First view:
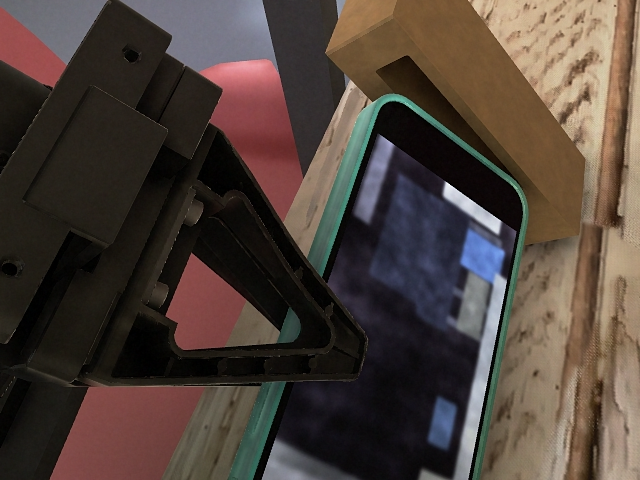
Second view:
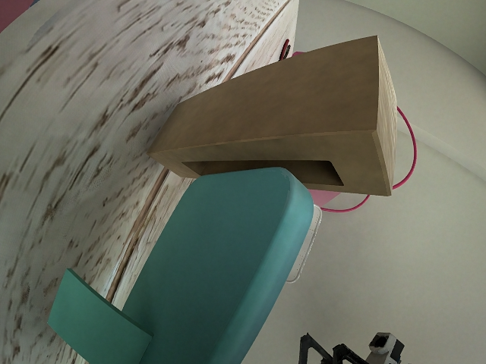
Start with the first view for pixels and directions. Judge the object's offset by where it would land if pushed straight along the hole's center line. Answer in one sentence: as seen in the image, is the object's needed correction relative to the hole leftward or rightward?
Its needed correction is rightward.
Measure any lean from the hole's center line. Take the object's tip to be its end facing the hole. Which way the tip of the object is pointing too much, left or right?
It points too much to the right.
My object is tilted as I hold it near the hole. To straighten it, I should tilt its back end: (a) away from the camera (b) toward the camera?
b
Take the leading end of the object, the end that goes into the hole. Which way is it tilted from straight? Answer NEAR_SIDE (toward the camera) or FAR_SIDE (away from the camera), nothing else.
NEAR_SIDE
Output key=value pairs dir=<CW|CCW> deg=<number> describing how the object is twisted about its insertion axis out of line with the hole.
dir=CCW deg=11
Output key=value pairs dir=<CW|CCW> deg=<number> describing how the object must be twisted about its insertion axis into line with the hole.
dir=CW deg=11
